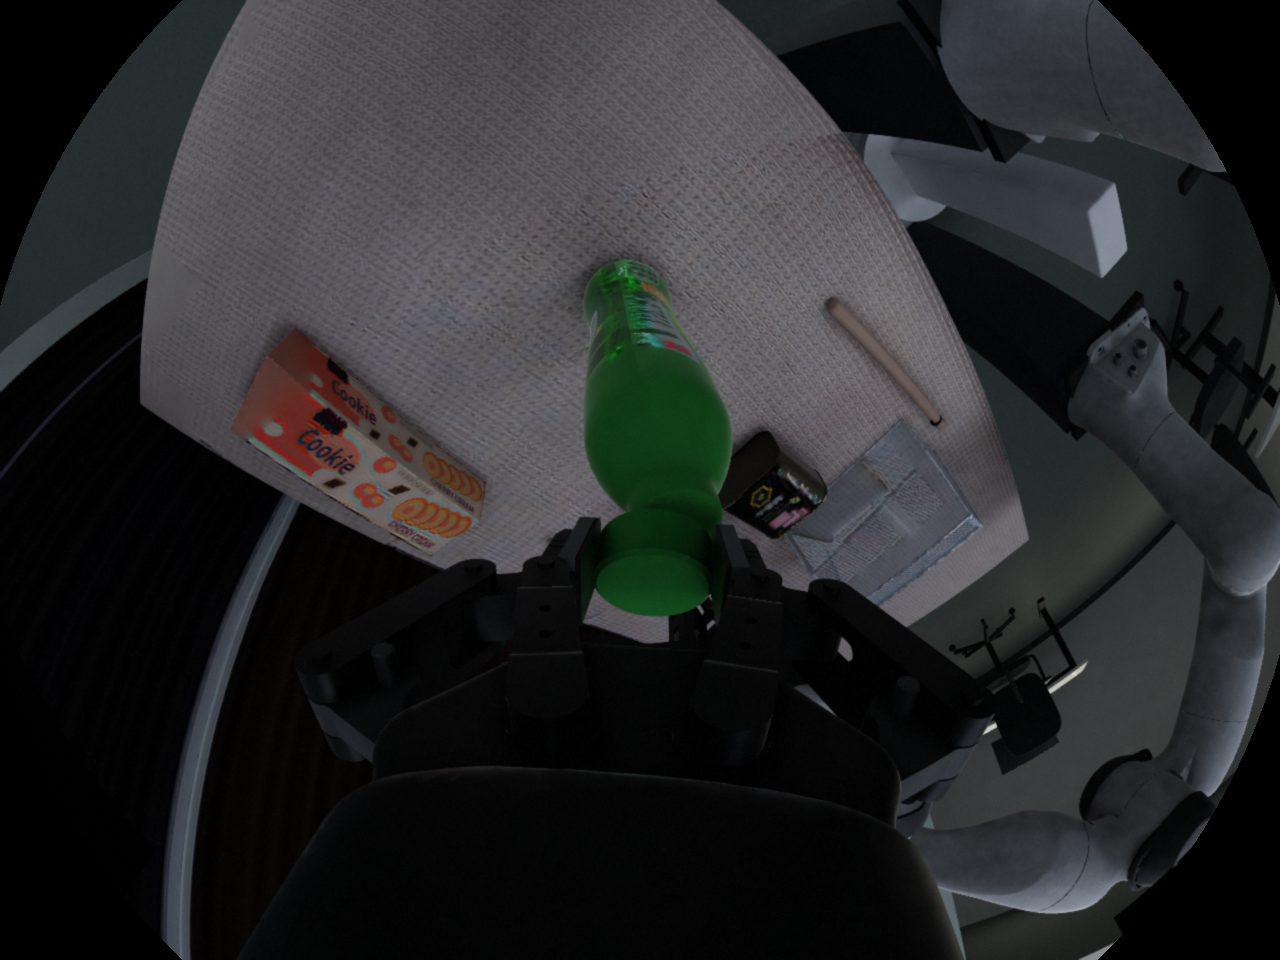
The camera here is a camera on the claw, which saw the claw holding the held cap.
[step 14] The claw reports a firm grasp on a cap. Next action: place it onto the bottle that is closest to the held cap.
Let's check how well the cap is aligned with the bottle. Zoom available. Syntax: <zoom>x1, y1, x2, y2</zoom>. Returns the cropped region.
<zoom>540, 410, 790, 660</zoom>
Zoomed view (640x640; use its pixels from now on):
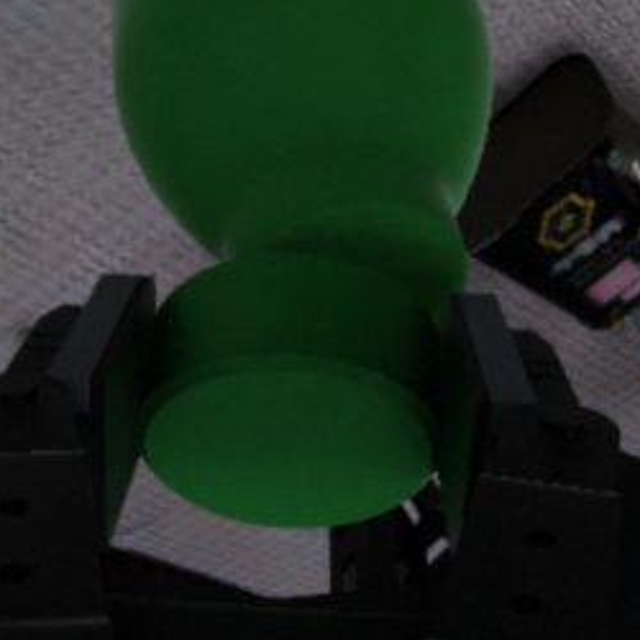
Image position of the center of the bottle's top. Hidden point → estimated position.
[353, 299]
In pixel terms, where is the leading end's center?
[295, 351]
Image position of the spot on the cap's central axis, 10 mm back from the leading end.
[291, 410]
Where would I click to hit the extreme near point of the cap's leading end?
[273, 253]
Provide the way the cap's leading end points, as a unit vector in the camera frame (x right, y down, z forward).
[0.08, -0.69, 0.72]
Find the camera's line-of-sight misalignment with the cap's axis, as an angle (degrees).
51.9
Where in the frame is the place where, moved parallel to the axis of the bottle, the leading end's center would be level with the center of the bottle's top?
[290, 321]
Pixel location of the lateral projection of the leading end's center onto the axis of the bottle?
[360, 329]
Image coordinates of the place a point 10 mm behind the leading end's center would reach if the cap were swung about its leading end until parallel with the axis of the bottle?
[304, 409]
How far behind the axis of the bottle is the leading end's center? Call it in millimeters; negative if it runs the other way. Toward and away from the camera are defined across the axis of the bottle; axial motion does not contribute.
+2.1
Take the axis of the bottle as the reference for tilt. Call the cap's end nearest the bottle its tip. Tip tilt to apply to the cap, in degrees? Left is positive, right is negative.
+10.4°
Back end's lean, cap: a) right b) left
b
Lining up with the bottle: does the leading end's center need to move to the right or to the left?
Right
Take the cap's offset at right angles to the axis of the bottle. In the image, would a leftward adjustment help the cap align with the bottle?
No
